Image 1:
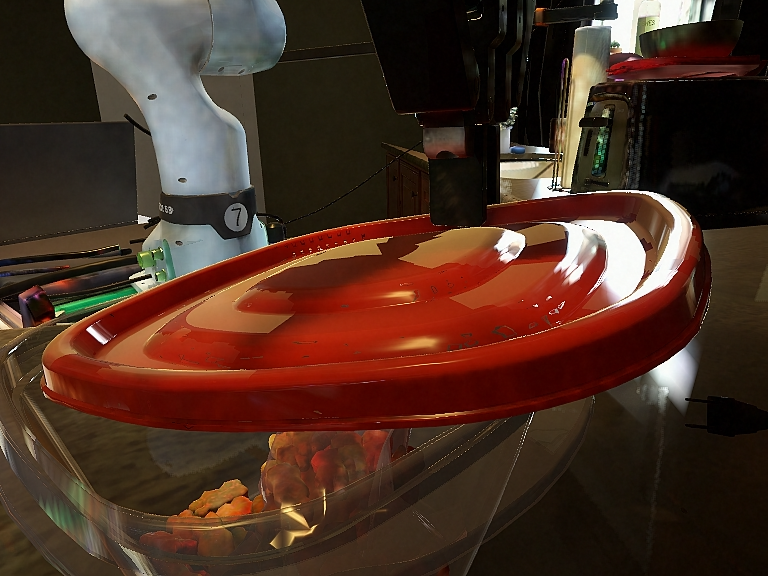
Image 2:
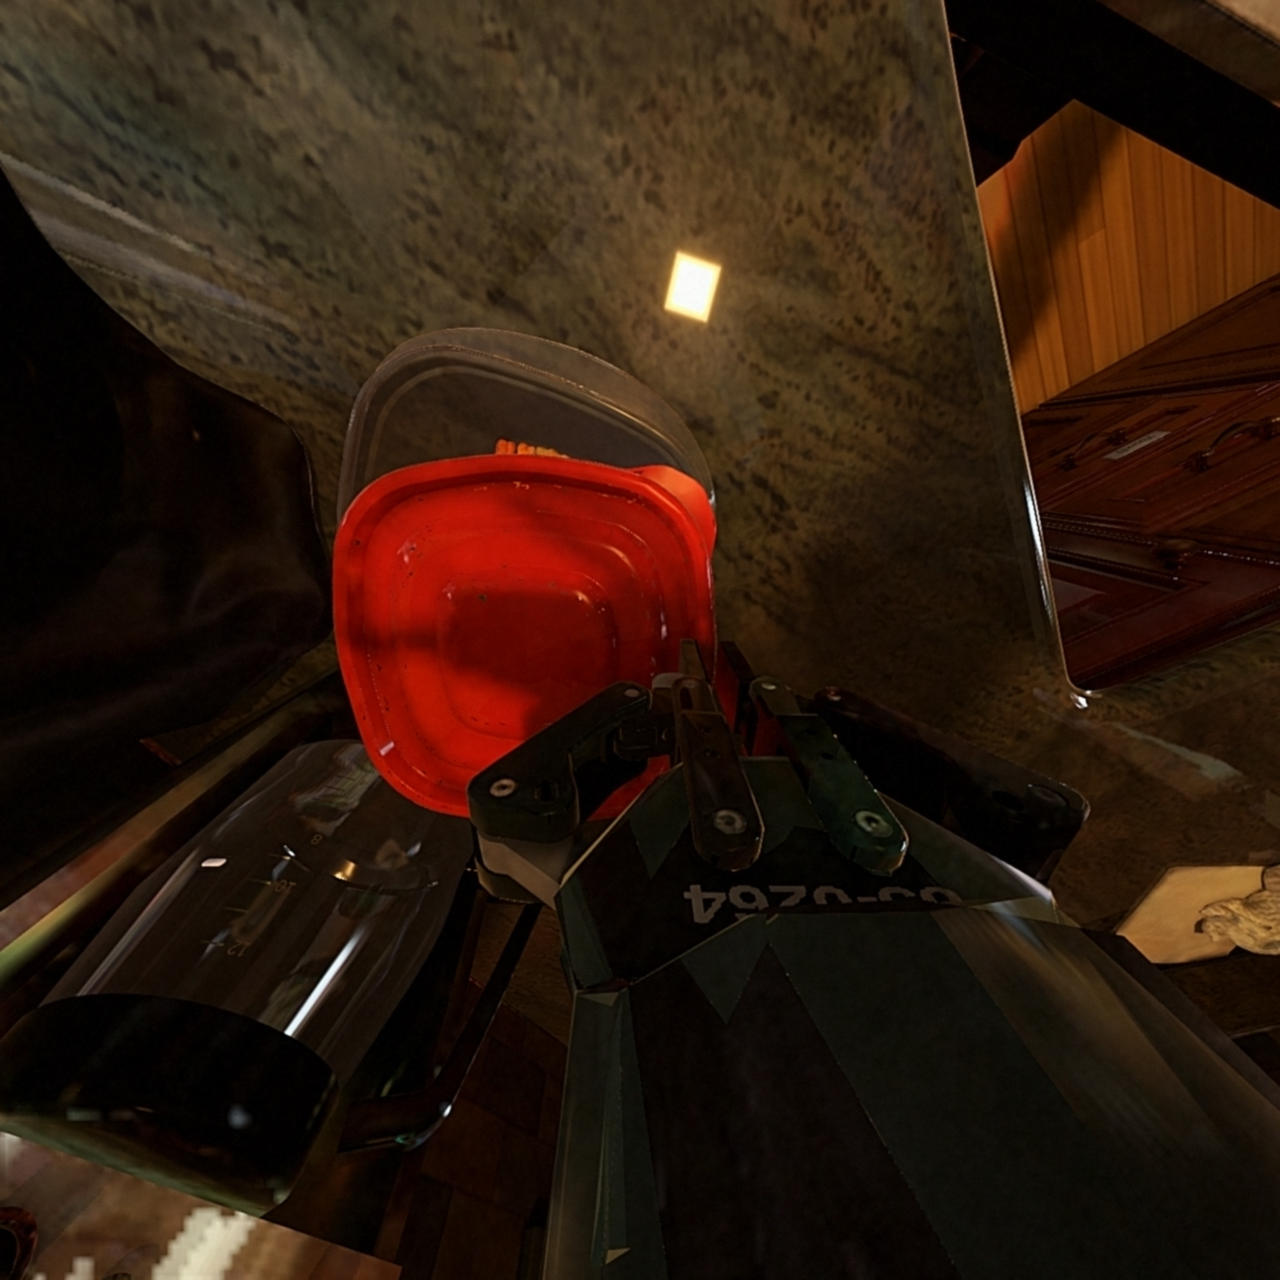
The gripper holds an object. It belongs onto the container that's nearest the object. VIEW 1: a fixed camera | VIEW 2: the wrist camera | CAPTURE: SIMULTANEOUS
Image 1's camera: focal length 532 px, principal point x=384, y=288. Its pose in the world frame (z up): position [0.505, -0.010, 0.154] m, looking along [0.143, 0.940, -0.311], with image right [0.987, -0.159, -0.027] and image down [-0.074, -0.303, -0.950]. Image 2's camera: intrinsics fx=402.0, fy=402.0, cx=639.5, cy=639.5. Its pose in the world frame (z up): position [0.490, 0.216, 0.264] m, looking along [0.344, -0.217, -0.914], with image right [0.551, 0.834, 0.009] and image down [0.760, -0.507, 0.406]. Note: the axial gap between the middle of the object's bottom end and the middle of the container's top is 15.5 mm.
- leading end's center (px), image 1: x=384, y=281
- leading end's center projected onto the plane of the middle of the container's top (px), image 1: x=386, y=329
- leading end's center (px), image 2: x=539, y=648
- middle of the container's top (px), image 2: x=519, y=571
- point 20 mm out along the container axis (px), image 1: x=283, y=265
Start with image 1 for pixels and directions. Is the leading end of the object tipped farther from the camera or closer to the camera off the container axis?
closer
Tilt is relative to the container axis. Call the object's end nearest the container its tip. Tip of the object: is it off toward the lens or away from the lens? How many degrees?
Toward the lens, 5°
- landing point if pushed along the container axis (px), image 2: x=546, y=634
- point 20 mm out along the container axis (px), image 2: x=506, y=584
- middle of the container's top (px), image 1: x=288, y=326
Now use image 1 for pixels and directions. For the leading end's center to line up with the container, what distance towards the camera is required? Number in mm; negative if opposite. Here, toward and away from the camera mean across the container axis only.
-7.6
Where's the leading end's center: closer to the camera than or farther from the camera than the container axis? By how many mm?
closer, 7.6 mm
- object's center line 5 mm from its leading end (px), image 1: x=381, y=265
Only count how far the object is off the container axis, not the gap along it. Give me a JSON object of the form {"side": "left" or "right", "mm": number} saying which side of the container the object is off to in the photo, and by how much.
{"side": "right", "mm": 30.3}
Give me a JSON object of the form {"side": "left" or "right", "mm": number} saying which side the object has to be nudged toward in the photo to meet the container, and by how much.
{"side": "left", "mm": 30.3}
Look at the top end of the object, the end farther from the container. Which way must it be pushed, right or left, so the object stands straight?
Right
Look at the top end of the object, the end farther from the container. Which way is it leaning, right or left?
Left
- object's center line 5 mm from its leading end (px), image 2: x=536, y=651
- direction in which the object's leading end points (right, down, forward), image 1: [0.19, 0.95, 0.24]
